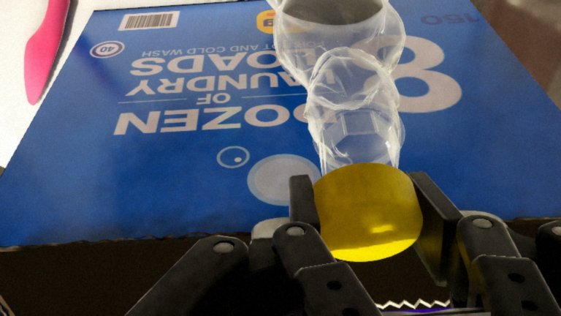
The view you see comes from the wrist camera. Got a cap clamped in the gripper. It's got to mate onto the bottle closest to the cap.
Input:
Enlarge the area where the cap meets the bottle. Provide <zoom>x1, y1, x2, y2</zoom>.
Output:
<zoom>260, 60, 440, 240</zoom>
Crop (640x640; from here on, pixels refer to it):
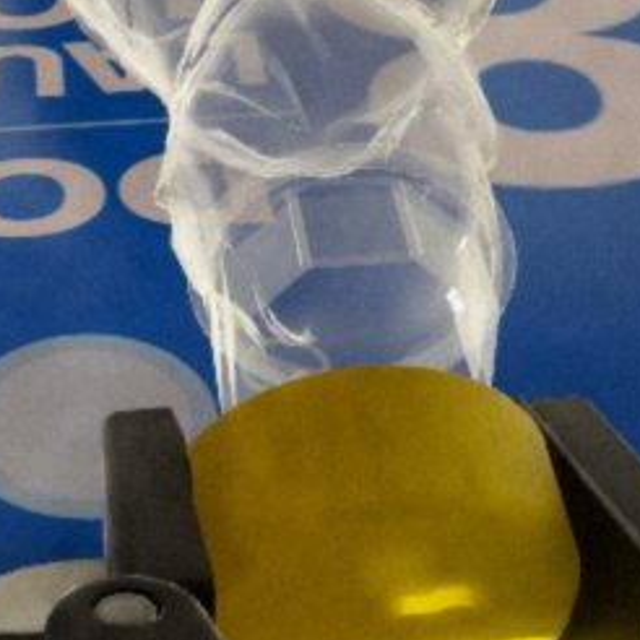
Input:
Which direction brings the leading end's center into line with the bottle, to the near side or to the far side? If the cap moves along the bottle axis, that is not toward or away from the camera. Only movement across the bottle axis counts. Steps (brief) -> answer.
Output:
Leading end at (356, 485), bottle at (358, 362)
Gap along the axis ≈ 20.6 mm
Pushed straight on, it lands at (326, 341)
Its miss has a component of 27.4 px to the near side
Scale that way ≈ 7.23 px/mm
Offset = 27.4 / 7.23 = 3.8 mm
Answer: Far side
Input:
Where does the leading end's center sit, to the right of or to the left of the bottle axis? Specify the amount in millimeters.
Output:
Left, 2.7 mm
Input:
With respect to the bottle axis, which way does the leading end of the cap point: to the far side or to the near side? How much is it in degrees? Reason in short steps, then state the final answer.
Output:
If it were straight, the cap would be seen about 46° from end-on
It's seen about 53° from end-on
Its tail end leans 53 - 46 = 7° to the far side, so its leading end points to the near side
Answer: Near side, 7°
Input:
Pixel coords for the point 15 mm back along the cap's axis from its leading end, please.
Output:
(385, 620)
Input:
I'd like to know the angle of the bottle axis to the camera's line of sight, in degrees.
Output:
43°
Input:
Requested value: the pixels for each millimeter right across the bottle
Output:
9.8
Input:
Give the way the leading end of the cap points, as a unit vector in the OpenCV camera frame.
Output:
[-0.06, -0.74, 0.67]
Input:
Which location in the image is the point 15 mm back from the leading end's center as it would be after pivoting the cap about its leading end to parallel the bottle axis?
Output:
(382, 608)
